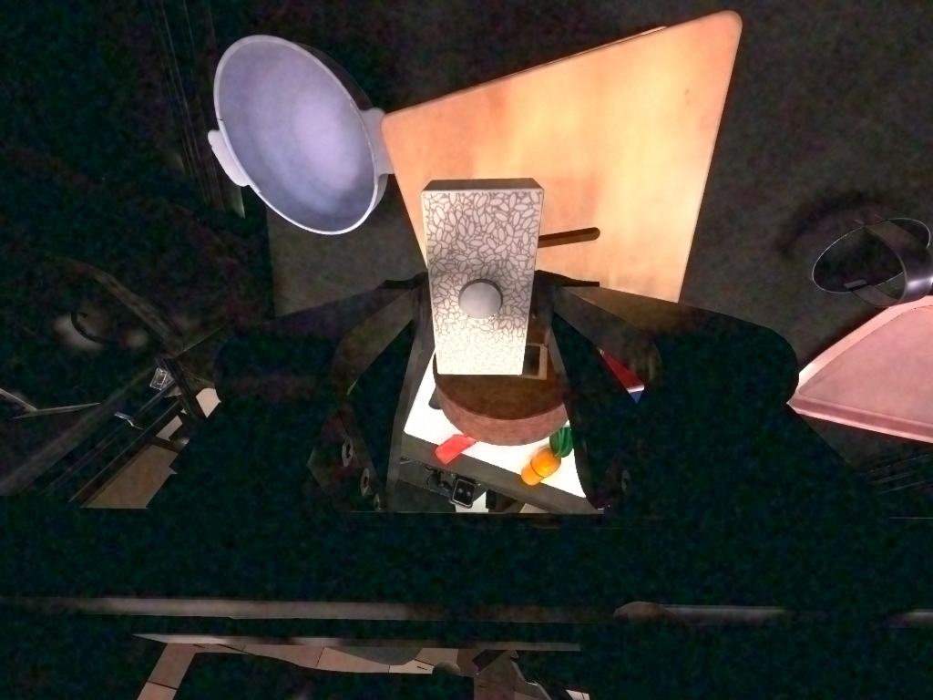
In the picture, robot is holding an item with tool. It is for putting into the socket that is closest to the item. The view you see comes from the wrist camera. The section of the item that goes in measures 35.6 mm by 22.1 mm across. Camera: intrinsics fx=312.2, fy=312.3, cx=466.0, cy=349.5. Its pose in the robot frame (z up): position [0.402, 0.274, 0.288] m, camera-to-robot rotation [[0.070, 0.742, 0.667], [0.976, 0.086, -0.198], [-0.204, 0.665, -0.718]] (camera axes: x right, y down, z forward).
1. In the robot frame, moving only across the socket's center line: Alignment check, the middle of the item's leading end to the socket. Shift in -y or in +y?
+y
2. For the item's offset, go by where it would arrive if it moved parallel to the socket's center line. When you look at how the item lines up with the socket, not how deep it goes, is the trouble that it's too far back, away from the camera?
No
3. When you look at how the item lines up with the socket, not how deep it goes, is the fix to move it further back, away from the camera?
Yes
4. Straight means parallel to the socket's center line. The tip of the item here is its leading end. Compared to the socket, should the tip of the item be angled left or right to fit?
Right.
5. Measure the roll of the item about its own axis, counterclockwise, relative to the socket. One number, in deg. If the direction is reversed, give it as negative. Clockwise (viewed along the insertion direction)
10
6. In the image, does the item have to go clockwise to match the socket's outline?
Yes.
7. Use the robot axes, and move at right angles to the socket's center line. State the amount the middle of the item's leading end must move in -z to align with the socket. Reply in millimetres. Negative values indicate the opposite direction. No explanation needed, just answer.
26
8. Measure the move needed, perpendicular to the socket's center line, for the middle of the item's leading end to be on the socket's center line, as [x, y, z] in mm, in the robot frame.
[0.0, 9.0, -25.6]
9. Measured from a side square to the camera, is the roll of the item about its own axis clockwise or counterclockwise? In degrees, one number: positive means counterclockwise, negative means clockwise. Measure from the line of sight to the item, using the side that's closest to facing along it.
1
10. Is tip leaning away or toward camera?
toward
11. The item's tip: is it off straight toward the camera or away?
Toward, by 6°.
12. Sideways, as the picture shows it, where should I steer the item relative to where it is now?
Further right
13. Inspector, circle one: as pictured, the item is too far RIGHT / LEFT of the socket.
Left
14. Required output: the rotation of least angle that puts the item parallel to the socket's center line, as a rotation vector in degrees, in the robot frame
[0, 7, 2]
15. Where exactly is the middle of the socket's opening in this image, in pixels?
(505, 357)
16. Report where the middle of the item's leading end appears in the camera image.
(479, 359)
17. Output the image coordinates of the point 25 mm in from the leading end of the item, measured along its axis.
(480, 309)
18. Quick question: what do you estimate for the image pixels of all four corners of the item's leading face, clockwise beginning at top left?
(442, 344), (516, 345), (521, 375), (437, 374)
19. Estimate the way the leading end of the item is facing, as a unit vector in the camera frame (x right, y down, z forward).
[0.01, 0.81, 0.58]
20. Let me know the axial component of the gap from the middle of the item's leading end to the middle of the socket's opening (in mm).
22
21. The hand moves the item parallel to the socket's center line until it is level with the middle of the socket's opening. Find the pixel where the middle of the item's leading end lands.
(481, 391)
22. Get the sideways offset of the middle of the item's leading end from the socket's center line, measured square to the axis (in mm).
27
